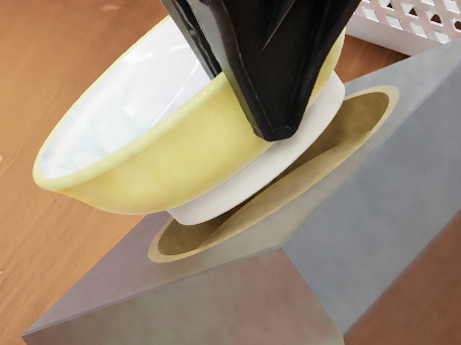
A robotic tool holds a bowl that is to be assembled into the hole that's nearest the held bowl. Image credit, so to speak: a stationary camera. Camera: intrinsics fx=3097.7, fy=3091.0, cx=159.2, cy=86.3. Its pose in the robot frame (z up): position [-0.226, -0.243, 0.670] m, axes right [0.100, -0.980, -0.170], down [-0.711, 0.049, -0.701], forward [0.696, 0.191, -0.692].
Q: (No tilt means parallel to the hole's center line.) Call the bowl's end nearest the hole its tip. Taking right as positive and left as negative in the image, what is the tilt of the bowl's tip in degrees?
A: 6°
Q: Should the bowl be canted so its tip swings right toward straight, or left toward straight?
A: Left
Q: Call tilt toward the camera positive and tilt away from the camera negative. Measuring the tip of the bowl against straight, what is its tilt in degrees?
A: -3°
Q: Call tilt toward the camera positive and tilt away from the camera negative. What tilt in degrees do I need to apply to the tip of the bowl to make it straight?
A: +3°
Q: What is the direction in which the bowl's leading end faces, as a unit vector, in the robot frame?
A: [-0.32, -0.54, -0.78]
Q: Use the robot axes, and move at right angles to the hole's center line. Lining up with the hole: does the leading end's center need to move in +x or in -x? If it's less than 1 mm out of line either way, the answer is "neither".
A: +x
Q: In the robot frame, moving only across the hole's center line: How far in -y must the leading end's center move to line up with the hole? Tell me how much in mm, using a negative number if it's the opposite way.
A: -2
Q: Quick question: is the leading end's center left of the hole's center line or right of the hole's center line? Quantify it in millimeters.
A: 0 mm
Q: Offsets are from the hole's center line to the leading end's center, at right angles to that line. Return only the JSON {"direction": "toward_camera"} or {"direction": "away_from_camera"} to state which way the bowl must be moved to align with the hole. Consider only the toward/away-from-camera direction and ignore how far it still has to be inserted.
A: {"direction": "away_from_camera"}
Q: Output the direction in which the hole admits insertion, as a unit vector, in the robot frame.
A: [-0.40, -0.47, -0.78]
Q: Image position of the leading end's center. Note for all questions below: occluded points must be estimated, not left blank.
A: (261, 154)
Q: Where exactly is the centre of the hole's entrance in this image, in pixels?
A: (272, 172)
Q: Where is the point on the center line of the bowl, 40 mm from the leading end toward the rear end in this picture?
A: (182, 60)
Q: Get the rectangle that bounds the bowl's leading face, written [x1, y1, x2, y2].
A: [177, 83, 346, 226]
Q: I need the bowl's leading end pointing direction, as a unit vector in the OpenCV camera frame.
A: [0.63, 0.75, 0.21]
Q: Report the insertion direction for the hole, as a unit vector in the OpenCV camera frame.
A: [0.56, 0.81, 0.17]
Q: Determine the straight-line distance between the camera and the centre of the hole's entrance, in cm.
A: 99.0 cm
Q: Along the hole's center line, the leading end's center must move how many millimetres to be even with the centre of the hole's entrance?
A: 8 mm
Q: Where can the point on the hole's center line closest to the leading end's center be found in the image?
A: (258, 152)
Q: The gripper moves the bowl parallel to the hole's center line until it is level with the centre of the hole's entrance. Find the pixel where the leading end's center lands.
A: (275, 174)
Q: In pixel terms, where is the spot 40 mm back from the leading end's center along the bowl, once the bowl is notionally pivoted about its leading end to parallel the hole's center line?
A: (191, 51)
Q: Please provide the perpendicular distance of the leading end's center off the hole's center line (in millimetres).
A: 4 mm
